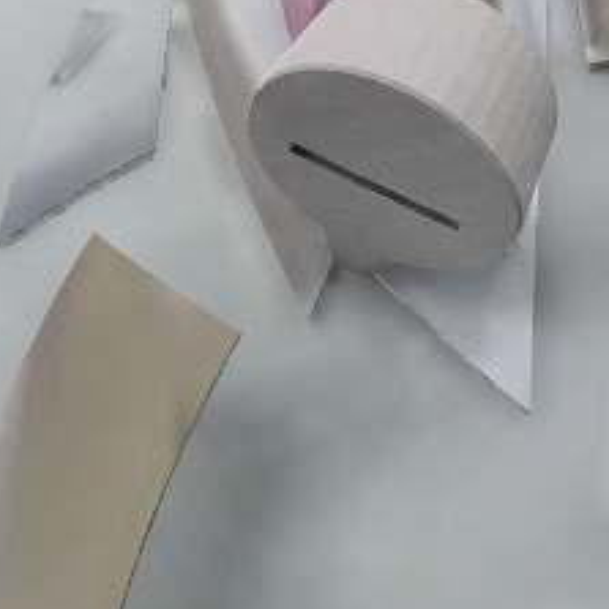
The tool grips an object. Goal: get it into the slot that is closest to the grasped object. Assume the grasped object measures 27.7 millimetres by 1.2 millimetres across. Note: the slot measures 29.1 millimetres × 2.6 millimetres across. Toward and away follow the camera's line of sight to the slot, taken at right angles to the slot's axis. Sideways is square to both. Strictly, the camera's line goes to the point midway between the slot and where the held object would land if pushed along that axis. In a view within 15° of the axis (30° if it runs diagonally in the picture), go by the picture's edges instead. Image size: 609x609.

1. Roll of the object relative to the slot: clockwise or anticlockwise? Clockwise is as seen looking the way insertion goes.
Anticlockwise
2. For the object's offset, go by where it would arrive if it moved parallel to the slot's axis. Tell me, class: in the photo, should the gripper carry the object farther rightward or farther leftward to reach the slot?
It should carry it farther rightward.
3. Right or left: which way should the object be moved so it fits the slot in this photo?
right
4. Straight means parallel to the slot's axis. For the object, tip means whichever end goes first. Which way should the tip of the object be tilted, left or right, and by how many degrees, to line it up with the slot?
Left, 2 degrees
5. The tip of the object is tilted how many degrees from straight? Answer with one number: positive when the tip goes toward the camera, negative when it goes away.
+5°
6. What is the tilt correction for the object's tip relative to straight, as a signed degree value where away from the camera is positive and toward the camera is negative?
+5°
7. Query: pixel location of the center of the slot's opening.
(373, 186)
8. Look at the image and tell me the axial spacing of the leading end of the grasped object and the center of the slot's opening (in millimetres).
26.5 mm
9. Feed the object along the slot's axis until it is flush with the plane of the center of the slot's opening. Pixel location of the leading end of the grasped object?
(257, 128)
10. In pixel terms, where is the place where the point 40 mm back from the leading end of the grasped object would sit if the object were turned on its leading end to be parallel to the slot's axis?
(50, 556)
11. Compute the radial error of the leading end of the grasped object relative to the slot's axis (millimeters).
20.5 mm
